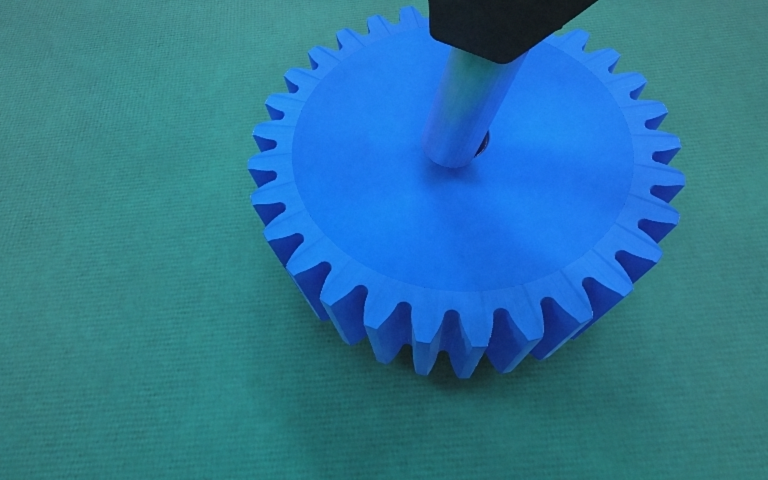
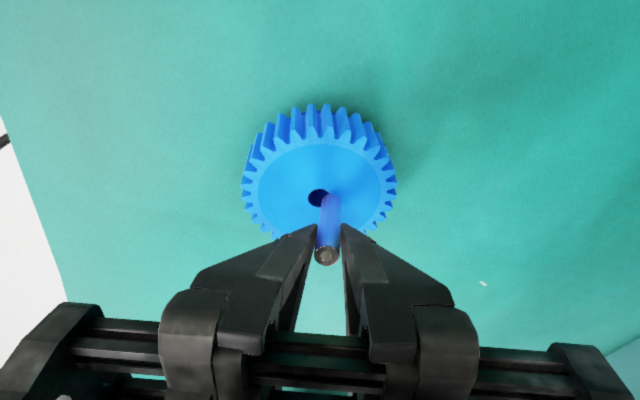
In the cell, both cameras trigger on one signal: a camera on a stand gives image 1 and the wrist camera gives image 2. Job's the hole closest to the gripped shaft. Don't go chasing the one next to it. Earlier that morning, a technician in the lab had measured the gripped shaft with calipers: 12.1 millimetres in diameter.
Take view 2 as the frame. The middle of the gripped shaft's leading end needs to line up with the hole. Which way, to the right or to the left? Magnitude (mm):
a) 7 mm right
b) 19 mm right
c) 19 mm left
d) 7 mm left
d
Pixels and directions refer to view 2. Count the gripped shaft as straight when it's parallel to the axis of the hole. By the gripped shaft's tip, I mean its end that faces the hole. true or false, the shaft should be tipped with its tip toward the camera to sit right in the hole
true
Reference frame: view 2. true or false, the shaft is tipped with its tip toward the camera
false
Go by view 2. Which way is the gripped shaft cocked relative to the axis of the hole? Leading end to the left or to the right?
right
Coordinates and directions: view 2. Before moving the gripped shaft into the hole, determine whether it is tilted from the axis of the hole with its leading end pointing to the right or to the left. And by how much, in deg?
right, 6°
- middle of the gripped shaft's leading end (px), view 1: (447, 146)
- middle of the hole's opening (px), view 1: (456, 134)
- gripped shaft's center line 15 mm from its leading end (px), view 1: (470, 93)
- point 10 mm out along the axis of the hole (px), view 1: (460, 102)
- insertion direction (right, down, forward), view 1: [0.07, 0.46, 0.89]
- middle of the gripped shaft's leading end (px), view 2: (331, 202)
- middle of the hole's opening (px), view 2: (319, 198)
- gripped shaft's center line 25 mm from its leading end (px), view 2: (329, 223)
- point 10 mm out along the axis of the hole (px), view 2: (320, 208)
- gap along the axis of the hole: 4 mm
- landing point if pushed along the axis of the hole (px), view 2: (331, 198)
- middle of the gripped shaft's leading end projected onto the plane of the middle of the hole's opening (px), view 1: (446, 158)
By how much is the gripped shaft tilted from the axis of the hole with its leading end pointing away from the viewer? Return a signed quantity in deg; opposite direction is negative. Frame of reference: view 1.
-3
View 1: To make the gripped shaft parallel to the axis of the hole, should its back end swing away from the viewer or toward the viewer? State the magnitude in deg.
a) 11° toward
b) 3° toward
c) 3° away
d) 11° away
b
